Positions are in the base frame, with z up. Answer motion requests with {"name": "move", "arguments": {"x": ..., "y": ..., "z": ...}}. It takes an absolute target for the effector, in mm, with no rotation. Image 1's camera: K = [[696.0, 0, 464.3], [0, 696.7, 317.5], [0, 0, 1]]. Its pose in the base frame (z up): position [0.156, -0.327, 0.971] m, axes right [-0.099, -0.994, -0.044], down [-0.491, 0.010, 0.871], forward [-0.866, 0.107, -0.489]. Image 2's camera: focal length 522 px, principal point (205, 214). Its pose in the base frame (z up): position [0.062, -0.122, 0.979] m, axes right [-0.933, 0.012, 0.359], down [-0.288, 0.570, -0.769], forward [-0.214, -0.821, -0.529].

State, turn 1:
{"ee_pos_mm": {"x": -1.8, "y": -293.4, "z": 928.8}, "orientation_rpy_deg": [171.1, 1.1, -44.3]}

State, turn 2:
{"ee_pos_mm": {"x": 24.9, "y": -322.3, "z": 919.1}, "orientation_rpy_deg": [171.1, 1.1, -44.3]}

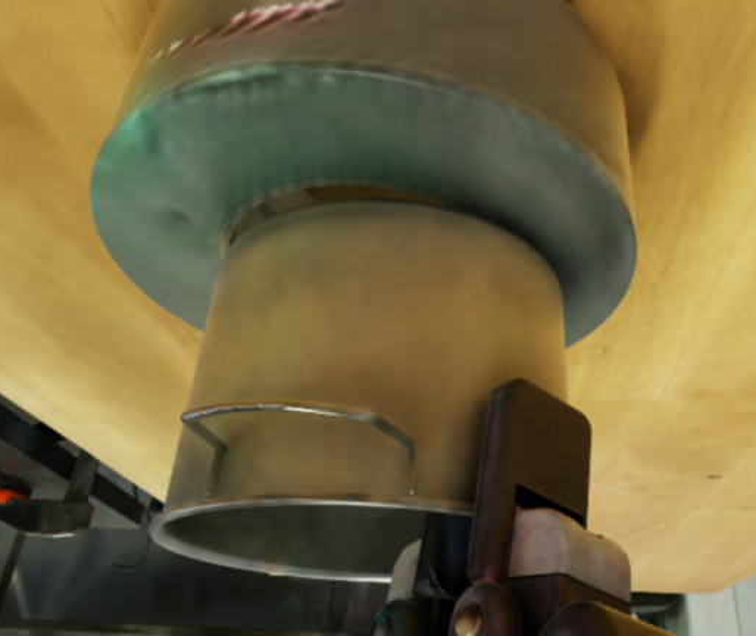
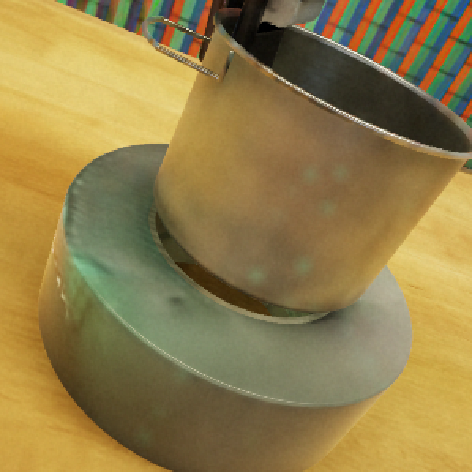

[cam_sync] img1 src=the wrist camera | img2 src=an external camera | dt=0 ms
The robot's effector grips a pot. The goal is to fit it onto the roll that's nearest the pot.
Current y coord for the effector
-322.3 mm

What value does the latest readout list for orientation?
[171.1, 1.1, -44.3]

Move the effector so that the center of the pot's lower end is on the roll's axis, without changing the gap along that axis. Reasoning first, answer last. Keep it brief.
Now at {"x": 24.9, "y": -322.3, "z": 919.1}
Move by {"x": 4.0, "y": 5.6, "z": 0.0}
x: 24.9 + 4.0 = 28.9
y: -322.3 + 5.6 = -316.7
z: 919.1 + 0.0 = 919.1
=> {"name": "move", "arguments": {"x": 28.9, "y": -316.7, "z": 919.1}}

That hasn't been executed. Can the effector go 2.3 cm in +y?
{"name": "move", "arguments": {"x": 24.9, "y": -299.3, "z": 919.1}}
